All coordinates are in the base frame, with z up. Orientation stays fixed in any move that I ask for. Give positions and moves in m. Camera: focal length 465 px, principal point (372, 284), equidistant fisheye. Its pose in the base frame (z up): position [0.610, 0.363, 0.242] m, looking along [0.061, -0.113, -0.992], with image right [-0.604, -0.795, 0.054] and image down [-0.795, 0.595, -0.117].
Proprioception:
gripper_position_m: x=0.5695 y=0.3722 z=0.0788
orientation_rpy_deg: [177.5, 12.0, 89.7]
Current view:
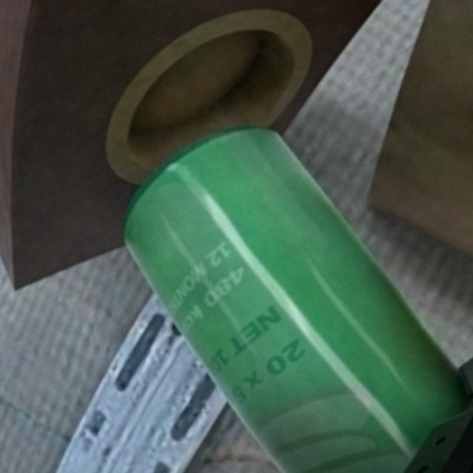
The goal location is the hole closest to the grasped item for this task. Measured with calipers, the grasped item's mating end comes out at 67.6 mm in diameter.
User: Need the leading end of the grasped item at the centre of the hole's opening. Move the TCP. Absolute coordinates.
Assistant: x=0.5884 y=0.3514 z=0.0904
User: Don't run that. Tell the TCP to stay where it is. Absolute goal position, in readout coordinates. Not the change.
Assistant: x=0.5695 y=0.3722 z=0.0788
